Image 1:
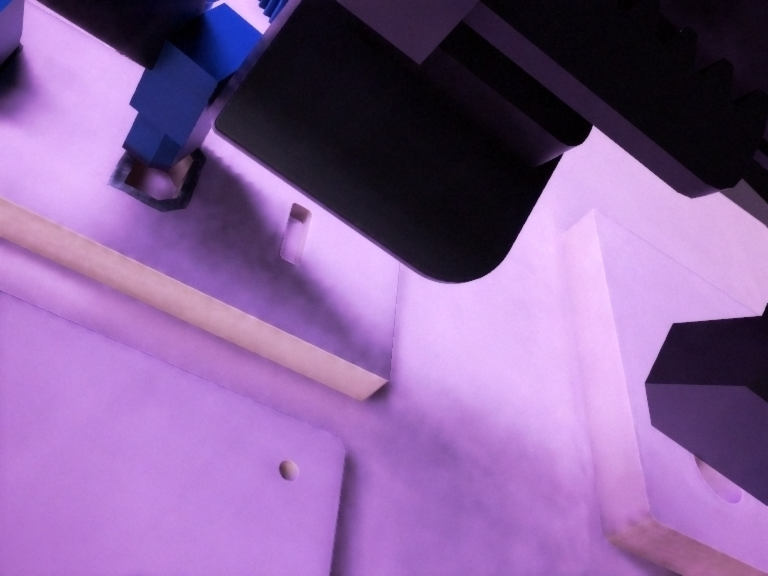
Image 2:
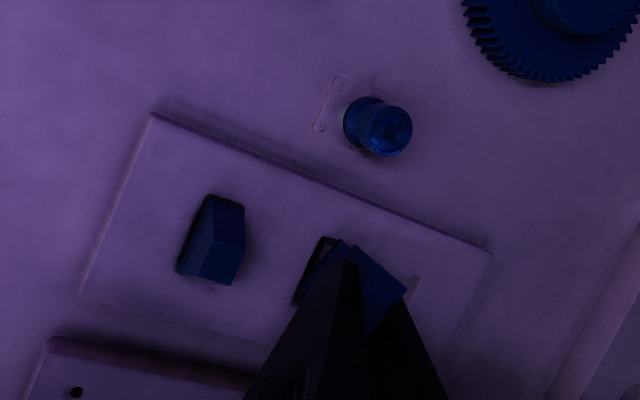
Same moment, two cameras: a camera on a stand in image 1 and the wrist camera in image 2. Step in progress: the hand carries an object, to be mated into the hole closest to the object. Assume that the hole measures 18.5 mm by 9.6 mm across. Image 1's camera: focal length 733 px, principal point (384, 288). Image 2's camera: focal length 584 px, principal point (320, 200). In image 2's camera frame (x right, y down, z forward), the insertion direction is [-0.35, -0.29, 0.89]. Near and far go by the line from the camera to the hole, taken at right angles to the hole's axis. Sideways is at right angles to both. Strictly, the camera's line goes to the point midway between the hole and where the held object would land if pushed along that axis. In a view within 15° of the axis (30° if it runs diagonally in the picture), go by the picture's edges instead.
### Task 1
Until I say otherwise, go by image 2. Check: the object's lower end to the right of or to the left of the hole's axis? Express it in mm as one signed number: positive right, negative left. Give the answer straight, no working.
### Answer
2.3
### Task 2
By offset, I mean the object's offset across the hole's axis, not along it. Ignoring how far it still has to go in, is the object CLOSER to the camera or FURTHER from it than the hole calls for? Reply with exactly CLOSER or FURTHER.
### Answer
CLOSER
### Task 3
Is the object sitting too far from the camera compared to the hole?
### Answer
No
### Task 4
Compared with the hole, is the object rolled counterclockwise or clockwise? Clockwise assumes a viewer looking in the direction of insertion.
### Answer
Clockwise
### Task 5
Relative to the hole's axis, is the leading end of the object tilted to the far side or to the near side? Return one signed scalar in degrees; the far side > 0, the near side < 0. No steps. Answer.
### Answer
1
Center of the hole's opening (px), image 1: (163, 165)
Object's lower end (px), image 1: (167, 143)
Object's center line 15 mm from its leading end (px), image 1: (197, 85)
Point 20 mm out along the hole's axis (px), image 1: (205, 89)
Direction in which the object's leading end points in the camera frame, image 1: [-0.55, 0.56, 0.62]
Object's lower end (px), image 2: (330, 269)
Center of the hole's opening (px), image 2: (325, 276)
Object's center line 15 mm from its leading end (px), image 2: (350, 291)
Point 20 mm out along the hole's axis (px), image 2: (353, 307)
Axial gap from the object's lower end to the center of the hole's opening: 2.6 mm
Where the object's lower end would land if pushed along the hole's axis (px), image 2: (326, 266)
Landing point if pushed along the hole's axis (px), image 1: (162, 152)
